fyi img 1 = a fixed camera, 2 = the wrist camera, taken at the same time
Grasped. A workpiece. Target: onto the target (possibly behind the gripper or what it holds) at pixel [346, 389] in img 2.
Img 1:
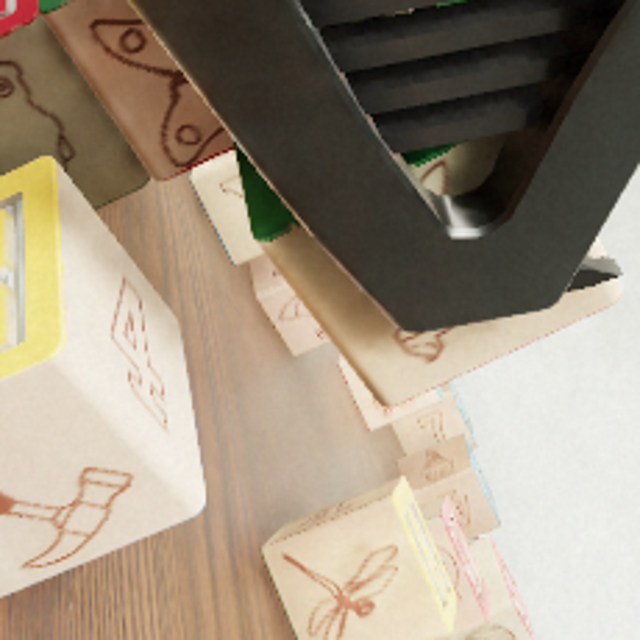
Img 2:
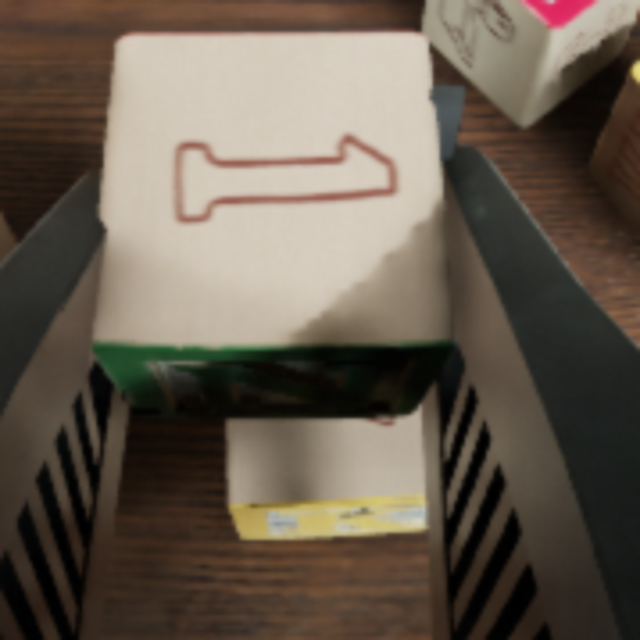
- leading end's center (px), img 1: (299, 246)
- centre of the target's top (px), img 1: (131, 329)
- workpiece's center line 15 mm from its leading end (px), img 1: (418, 185)
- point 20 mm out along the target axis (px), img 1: (300, 253)
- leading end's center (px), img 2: (274, 289)
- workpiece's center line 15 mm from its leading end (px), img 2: (273, 240)
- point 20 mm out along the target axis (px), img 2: (353, 336)
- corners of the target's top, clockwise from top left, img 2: (225, 286), (450, 274), (476, 493), (227, 509)
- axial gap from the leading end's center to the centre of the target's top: 19 mm
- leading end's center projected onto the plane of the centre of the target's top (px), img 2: (278, 344)
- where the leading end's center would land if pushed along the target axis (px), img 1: (152, 311)

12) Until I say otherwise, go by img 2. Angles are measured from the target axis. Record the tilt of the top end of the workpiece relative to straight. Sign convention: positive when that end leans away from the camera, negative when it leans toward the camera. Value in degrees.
-4°

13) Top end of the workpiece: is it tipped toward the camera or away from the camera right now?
toward

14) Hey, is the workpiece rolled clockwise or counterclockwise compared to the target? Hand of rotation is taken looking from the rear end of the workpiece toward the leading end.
clockwise

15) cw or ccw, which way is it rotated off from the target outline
cw

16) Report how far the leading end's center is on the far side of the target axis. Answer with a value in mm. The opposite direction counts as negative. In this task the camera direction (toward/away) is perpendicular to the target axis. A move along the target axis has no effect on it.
+6

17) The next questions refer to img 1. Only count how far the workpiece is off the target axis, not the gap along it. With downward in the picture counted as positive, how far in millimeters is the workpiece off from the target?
-1 mm

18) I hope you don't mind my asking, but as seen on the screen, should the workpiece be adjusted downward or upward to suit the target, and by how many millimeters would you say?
Downward, 1 mm
